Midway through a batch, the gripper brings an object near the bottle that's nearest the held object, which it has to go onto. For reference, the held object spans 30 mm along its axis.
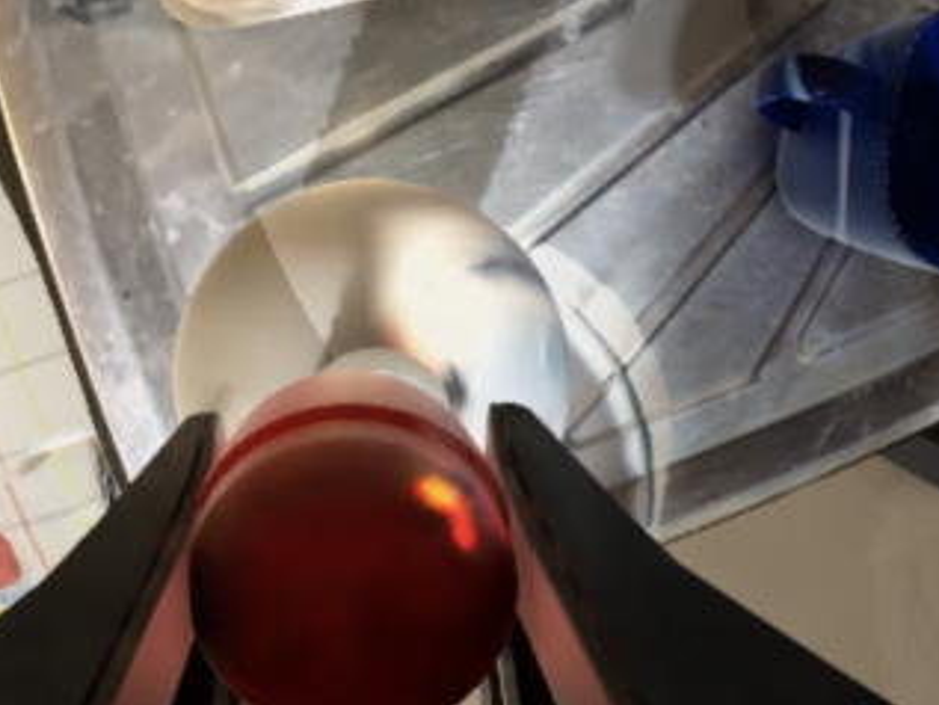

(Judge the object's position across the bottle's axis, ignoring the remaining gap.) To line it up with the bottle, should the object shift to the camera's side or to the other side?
the other side
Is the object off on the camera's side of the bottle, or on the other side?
the camera's side
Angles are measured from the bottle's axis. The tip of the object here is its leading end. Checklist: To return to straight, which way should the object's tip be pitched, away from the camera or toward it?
The tip should be pitched 4.1° toward the camera.
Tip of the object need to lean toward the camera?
Yes
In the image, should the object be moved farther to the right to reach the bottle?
Yes
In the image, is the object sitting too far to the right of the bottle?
No
